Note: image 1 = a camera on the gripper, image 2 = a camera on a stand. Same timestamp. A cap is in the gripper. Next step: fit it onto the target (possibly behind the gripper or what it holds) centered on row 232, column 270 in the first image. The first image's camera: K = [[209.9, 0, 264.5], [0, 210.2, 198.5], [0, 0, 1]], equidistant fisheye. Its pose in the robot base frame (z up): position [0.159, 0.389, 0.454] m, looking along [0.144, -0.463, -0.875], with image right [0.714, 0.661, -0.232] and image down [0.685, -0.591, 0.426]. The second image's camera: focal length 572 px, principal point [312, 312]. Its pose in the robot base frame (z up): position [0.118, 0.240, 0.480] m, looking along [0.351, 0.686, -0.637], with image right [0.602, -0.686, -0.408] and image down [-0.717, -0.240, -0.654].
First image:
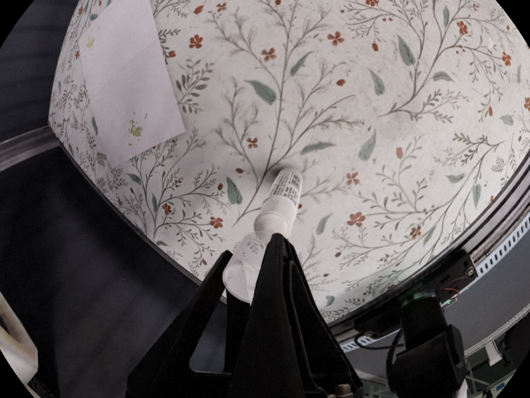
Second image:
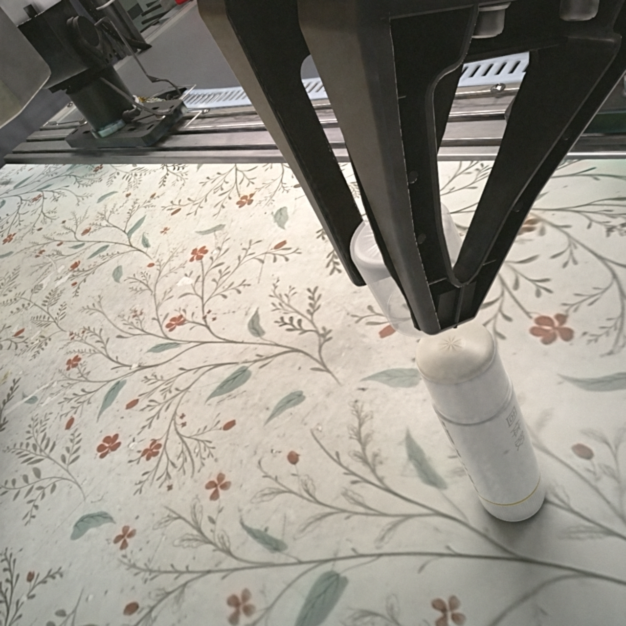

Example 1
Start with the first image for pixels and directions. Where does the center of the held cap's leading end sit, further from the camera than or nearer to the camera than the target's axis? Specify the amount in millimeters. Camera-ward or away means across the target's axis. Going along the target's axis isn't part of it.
nearer, 0.2 mm

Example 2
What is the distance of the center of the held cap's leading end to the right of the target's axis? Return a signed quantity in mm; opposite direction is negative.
0.2

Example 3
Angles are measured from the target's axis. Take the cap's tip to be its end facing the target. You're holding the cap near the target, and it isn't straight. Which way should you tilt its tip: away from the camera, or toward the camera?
toward

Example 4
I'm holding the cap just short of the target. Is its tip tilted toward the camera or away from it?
Away from the camera.
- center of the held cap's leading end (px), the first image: [263, 252]
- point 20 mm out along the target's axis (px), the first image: [262, 253]
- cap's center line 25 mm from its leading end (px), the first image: [248, 285]
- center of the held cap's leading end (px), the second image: [432, 298]
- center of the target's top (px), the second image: [451, 343]
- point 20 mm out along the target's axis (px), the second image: [431, 296]
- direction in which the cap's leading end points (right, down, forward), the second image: [0.46, 0.63, 0.63]
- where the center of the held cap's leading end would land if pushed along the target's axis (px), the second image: [450, 343]
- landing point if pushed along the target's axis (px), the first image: [271, 231]

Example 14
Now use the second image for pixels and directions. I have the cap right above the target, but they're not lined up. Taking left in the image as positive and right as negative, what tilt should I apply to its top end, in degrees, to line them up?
-3°
